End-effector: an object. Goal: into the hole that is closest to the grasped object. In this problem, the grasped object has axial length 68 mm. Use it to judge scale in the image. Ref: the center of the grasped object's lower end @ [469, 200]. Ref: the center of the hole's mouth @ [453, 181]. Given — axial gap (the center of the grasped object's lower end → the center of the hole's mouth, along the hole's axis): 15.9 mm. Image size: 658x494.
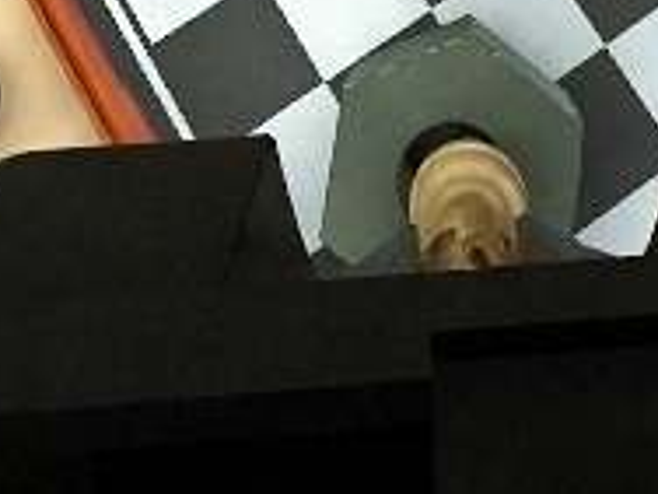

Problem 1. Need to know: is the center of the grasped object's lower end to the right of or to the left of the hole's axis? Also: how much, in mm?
4 mm right
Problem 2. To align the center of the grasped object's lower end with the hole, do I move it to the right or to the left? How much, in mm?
4 mm left
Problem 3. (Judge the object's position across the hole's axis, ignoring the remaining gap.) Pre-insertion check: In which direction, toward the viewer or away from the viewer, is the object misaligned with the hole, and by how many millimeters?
Toward the viewer, 1 mm
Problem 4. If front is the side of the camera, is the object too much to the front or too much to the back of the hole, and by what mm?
Too much to the front, 1 mm.
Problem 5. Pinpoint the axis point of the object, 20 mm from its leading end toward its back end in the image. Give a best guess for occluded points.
[469, 238]
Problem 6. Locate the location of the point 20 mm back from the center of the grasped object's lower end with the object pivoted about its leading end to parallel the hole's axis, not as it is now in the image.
[471, 238]
